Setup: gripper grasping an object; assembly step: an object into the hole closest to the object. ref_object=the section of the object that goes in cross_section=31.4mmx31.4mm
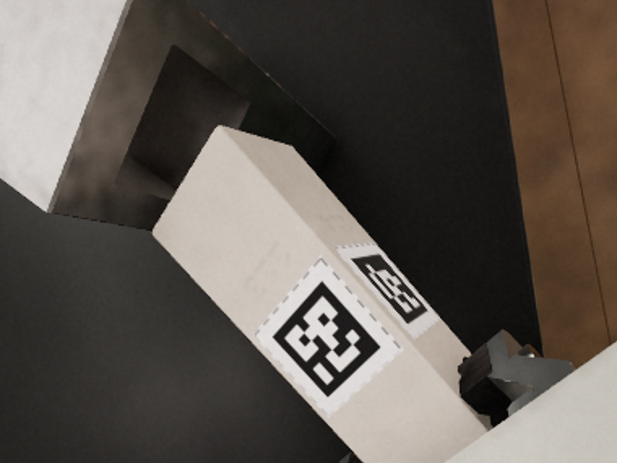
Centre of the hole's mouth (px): (188, 139)
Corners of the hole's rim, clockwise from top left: (172, 42), (251, 102), (199, 208), (113, 184)
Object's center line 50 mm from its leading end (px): (358, 336)
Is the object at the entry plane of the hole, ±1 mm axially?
No
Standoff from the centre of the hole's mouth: 14 mm
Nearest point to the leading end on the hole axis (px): (233, 173)
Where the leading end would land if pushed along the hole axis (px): (179, 152)
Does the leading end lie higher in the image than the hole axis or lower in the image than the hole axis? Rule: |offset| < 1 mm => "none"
Lower
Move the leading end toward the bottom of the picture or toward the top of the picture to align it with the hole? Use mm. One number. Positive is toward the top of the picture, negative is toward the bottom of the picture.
4
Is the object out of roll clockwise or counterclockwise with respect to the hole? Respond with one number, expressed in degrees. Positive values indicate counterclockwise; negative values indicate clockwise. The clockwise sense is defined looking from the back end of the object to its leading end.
9
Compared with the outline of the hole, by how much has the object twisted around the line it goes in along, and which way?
Anticlockwise, 9°.
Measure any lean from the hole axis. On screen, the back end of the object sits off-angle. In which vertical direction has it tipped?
Down
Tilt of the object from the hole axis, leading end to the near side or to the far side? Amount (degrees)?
Near side, 4°
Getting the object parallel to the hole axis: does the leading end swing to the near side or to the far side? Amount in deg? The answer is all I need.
Far side, 4°
